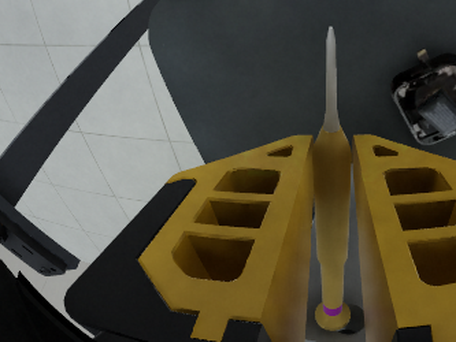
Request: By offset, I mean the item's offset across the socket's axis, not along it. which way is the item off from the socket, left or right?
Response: left
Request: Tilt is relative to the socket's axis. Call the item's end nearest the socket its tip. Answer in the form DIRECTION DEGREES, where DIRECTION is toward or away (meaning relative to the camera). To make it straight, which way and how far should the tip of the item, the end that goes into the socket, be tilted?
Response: away 4
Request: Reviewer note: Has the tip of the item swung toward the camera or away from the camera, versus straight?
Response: The tip has swung 4° toward the camera.
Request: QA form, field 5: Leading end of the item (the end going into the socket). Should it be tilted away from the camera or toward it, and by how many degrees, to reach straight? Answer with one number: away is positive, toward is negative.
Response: 4°
